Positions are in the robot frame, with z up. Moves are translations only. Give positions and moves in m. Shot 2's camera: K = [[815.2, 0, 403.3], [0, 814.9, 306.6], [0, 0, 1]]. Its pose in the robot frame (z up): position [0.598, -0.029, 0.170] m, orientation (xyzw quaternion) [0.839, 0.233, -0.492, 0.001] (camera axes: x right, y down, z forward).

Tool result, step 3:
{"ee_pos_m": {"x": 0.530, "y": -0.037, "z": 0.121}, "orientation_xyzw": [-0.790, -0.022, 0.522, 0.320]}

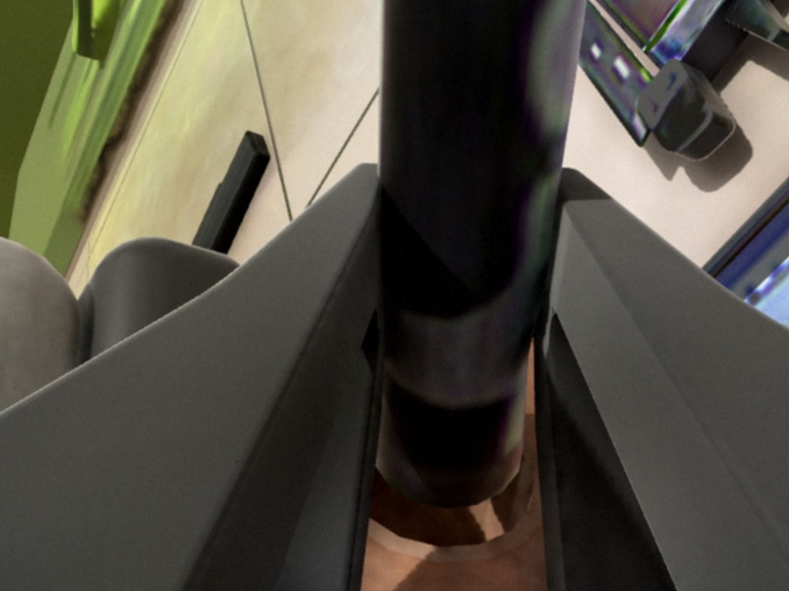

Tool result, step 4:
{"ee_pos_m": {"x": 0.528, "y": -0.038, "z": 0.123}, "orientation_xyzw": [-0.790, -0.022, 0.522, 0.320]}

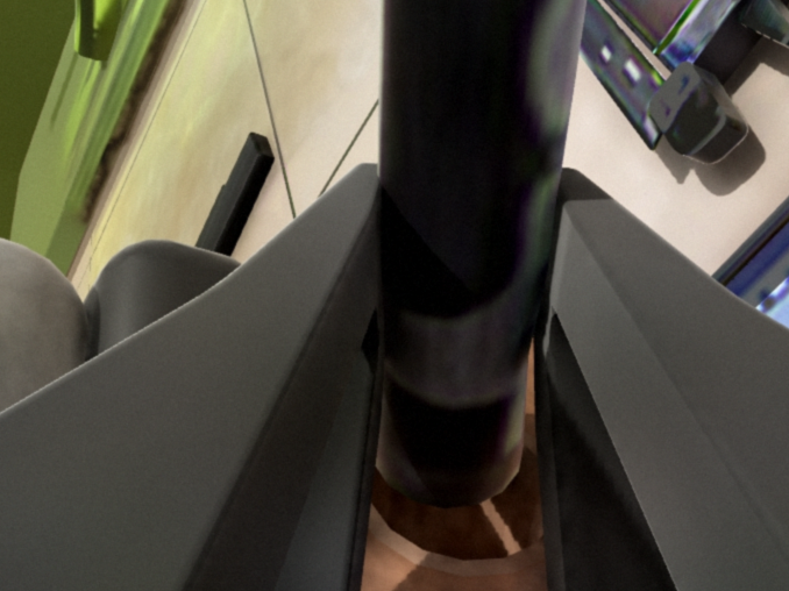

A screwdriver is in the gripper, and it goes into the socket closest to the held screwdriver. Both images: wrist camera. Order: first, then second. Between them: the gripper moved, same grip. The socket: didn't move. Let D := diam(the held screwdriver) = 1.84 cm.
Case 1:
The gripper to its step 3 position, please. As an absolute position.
{"x": 0.530, "y": -0.037, "z": 0.121}
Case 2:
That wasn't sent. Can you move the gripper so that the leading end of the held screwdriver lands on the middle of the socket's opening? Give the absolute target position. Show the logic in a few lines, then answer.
Now at {"x": 0.528, "y": -0.038, "z": 0.123}
Move by {"x": 0.003, "y": -0.002, "z": -0.002}
x: 0.528 + 0.003 = 0.531
y: -0.038 - 0.002 = -0.040
z: 0.123 - 0.002 = 0.121
Answer: {"x": 0.531, "y": -0.040, "z": 0.121}
